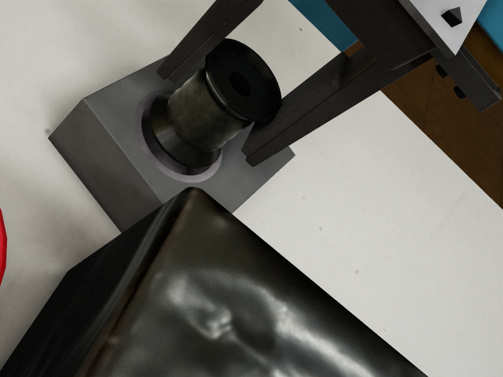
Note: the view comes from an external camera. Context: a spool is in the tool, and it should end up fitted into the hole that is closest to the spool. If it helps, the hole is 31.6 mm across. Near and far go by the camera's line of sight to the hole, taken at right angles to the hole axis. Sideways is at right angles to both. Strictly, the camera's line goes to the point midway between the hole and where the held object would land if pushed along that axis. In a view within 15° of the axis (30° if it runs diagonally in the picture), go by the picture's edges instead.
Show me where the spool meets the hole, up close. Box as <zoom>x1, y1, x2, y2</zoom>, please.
<zoom>120, 30, 290, 200</zoom>
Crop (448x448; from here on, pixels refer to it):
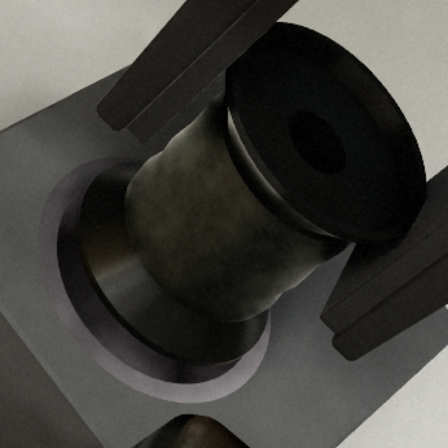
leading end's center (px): [173, 264]
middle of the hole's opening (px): [160, 277]
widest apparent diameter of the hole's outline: 234 px
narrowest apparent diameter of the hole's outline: 168 px
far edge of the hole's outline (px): [221, 226]
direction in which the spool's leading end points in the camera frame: [-0.64, 0.43, 0.64]
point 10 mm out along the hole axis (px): [200, 244]
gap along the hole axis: 3 mm
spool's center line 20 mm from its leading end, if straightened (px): [257, 195]
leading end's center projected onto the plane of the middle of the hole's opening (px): [162, 273]
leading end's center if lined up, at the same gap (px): [171, 268]
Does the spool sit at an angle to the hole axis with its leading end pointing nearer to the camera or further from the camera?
nearer
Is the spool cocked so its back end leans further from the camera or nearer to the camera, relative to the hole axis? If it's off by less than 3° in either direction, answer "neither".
further
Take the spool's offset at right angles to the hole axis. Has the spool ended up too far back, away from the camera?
Yes
